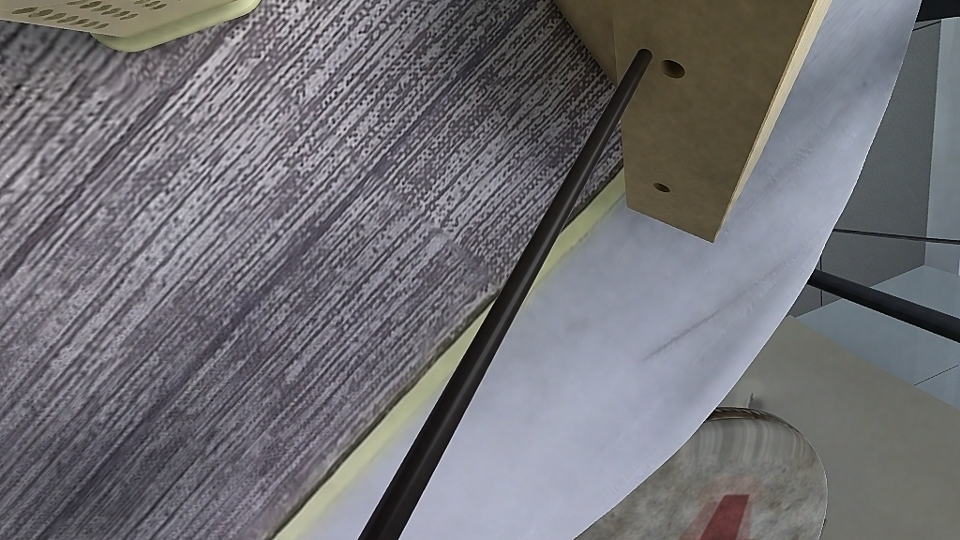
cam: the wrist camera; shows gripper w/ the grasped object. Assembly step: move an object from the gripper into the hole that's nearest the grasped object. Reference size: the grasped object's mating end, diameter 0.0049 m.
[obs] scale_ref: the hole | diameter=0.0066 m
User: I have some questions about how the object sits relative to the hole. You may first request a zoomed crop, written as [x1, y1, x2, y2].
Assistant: [550, 0, 760, 210]
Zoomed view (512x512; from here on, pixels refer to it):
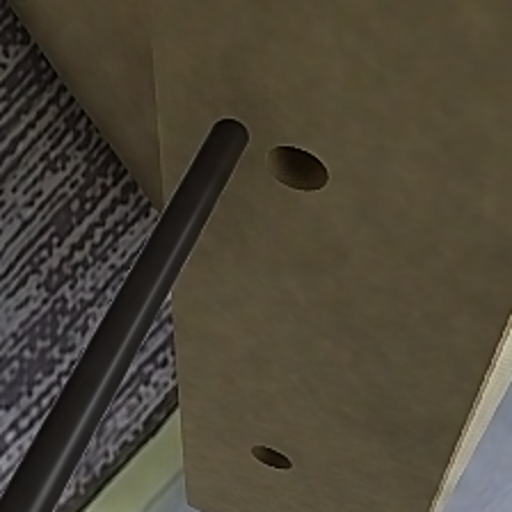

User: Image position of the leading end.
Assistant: x=234, y=128

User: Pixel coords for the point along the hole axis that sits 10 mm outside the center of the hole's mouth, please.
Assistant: x=249, y=253

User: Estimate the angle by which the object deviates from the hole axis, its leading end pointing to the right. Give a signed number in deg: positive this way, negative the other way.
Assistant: -0.5

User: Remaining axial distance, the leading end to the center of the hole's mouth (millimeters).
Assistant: 4 mm

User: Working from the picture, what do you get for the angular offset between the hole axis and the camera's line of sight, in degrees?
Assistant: 58.0°

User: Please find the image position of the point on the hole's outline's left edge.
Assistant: x=266, y=154

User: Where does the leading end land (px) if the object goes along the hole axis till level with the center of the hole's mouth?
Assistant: x=256, y=88

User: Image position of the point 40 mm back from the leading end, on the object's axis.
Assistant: x=29, y=498

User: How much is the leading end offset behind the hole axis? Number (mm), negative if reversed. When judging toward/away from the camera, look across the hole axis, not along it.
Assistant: -9

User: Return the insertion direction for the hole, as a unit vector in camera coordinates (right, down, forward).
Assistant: [0.50, -0.87, 0.08]

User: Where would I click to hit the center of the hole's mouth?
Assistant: x=296, y=168

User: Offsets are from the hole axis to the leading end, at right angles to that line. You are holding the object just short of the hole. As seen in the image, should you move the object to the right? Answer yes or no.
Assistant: Yes

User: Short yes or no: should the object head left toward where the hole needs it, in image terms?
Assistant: No

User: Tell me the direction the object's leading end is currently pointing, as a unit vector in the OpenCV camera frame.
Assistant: [0.49, -0.87, 0.08]

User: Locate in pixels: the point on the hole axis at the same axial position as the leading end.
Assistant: x=275, y=206

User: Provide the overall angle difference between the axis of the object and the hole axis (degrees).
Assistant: 0.6°
